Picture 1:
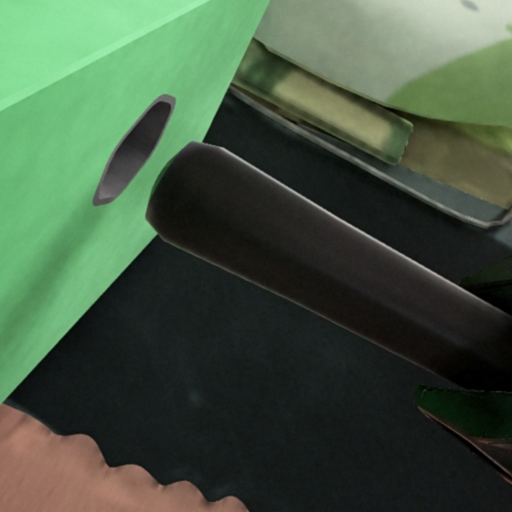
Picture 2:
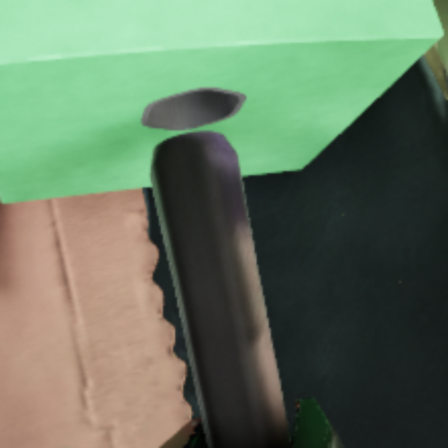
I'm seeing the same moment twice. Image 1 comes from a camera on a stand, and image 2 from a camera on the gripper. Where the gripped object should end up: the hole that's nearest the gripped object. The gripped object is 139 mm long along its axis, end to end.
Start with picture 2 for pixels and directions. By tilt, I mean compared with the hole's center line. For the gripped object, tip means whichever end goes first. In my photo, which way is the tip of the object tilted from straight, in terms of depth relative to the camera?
Away from the camera
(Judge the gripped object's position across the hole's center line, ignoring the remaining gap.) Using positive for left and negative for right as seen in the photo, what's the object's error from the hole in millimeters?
+2.2 mm
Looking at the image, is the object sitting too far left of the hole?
Yes
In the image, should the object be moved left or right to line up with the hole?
Right
